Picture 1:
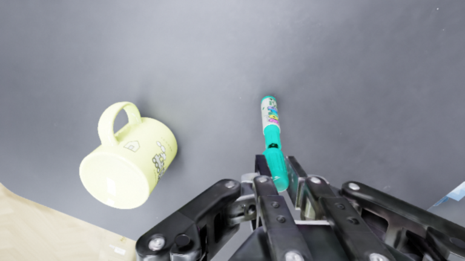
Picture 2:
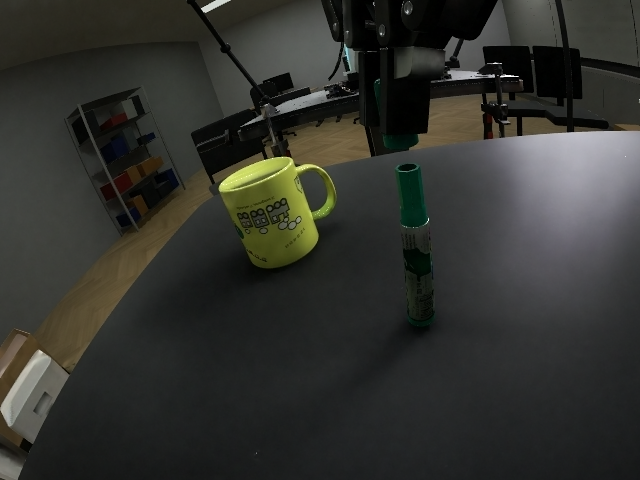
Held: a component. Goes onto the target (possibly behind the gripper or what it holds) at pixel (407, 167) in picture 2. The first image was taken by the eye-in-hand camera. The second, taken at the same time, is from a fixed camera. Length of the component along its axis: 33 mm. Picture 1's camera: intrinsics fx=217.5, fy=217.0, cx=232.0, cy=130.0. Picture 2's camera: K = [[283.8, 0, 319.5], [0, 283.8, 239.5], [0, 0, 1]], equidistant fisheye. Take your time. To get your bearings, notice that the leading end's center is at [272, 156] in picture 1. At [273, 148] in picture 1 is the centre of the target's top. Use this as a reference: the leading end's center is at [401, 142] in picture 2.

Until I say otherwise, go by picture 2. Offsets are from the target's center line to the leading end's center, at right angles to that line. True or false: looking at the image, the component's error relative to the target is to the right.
False
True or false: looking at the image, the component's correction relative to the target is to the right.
True
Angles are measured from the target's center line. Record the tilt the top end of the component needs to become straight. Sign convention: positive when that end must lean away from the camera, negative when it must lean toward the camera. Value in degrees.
5°
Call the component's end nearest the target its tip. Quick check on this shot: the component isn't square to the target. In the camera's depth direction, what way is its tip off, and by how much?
Away from the camera, 5°
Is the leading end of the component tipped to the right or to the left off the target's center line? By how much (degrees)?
0°
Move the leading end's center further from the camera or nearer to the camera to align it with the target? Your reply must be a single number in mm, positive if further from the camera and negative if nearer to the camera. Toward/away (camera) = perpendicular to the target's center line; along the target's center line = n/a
-1.4
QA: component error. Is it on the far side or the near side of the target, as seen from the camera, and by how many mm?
Far side, 1.4 mm
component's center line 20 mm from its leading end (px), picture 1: [275, 173]
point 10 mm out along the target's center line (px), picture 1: [274, 154]
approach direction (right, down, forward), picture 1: [0.11, -0.45, 0.89]
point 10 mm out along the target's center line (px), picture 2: [404, 148]
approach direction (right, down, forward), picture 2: [0.27, 0.81, 0.52]
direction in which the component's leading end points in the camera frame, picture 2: [0.29, 0.75, 0.59]
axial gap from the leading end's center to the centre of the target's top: 12.7 mm
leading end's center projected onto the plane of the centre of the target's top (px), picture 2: [405, 166]
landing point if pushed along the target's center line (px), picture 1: [271, 148]
